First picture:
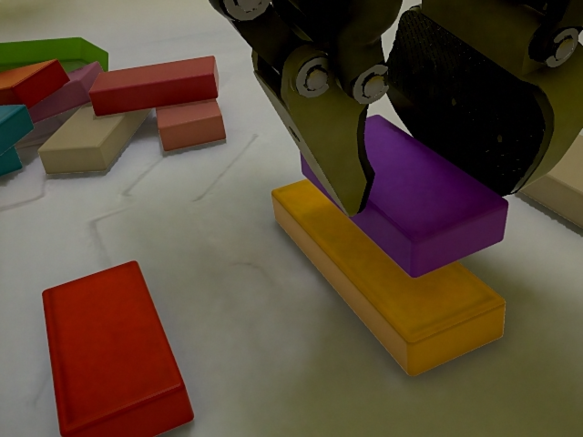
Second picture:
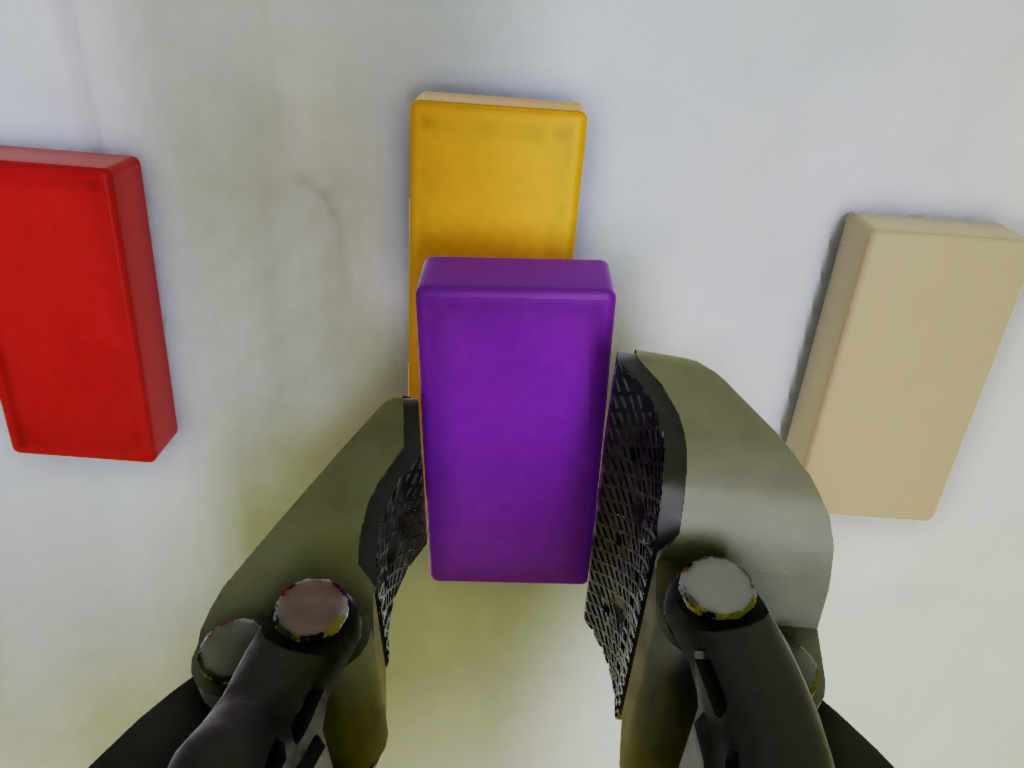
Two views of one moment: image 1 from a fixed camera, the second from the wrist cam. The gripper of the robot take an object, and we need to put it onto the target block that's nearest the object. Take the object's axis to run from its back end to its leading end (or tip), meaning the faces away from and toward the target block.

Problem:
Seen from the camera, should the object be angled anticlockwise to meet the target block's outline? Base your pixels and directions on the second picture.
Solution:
No
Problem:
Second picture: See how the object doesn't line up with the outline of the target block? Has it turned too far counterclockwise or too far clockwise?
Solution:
counterclockwise
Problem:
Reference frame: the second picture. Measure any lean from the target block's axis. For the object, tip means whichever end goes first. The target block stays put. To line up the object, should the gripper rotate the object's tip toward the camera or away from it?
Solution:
Rotate the tip 5° away from the camera.
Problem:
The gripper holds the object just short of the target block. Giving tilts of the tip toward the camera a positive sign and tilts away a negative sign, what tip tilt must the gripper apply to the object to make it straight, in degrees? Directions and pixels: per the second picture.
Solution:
-5°
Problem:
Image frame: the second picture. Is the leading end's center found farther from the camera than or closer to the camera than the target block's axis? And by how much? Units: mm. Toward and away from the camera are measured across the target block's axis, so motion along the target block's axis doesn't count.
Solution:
Farther, 5 mm
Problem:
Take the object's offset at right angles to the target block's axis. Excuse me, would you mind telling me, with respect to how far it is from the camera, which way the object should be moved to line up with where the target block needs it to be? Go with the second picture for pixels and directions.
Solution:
Nearer the camera
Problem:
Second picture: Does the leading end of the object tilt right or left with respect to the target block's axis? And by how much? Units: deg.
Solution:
Left, 1°
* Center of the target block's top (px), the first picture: (368, 235)
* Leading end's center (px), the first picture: (393, 204)
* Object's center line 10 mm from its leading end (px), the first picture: (393, 175)
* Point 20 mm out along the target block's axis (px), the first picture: (364, 177)
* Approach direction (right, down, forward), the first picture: [0.13, 0.84, 0.53]
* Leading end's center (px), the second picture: (513, 412)
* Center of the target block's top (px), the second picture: (485, 356)
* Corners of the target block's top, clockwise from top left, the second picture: (407, 98), (590, 111), (544, 550), (405, 541)
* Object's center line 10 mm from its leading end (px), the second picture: (512, 446)
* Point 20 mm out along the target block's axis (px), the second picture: (478, 408)
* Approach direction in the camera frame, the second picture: [0.02, -0.46, 0.89]
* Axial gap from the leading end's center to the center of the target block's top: 12 mm
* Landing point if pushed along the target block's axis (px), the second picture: (514, 382)
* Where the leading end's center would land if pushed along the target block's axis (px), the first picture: (394, 237)
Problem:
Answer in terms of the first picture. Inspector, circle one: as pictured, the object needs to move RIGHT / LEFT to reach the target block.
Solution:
Left
